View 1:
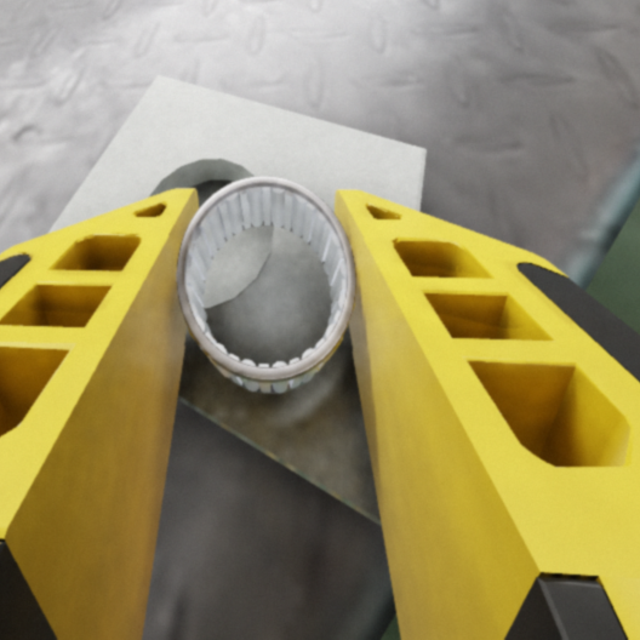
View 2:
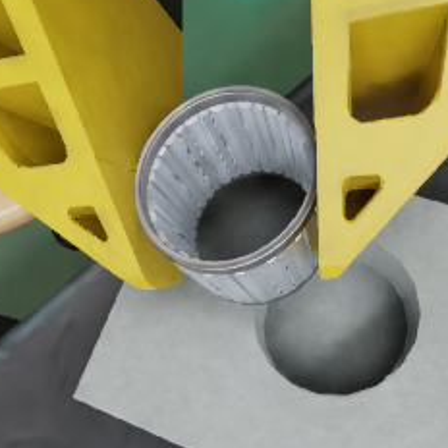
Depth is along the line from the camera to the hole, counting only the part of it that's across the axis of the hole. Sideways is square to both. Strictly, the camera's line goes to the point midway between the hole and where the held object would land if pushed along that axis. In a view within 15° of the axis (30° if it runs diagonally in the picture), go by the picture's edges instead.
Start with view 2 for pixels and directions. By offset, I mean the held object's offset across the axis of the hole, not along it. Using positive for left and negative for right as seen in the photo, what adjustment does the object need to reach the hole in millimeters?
-12.3 mm
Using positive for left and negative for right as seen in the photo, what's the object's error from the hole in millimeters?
+12.3 mm
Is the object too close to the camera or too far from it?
Too far
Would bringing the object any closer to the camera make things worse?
No
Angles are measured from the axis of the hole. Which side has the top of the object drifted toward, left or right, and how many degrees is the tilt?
Left, 4°
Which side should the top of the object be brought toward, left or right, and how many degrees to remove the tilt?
Right, 4°
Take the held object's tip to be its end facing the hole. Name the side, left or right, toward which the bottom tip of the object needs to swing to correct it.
left
